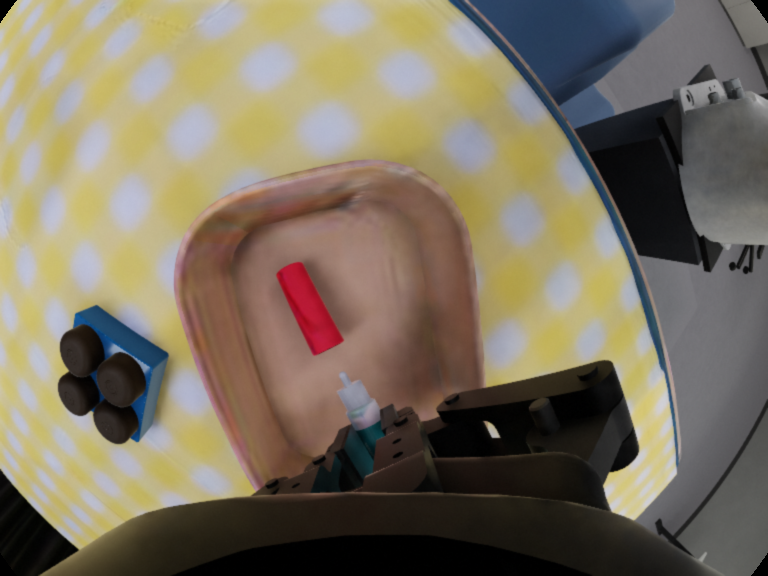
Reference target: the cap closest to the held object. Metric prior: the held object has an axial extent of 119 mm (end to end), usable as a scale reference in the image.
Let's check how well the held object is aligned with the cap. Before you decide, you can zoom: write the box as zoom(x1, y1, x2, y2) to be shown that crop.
zoom(280, 320, 450, 490)
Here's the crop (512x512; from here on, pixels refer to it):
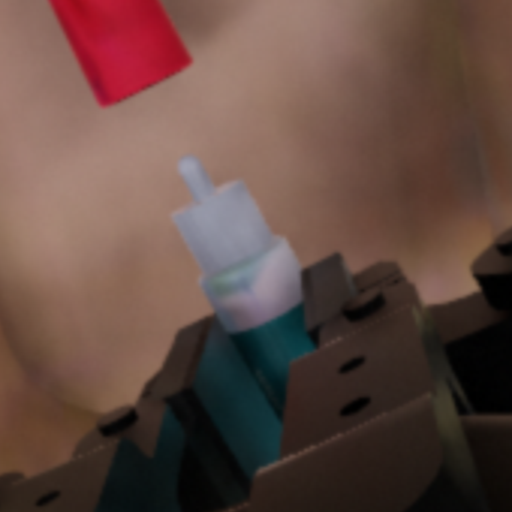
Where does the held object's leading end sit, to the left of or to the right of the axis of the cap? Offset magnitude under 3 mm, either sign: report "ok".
ok
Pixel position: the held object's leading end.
(183, 155)
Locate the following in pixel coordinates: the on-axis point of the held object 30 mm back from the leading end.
(276, 322)
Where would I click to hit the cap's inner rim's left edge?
(108, 106)
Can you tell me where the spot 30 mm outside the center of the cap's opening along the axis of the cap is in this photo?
(240, 256)
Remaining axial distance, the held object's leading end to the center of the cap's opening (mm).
12.0 mm
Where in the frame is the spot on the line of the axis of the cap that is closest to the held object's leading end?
(184, 155)
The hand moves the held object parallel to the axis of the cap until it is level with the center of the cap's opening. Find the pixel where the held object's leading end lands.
(147, 86)
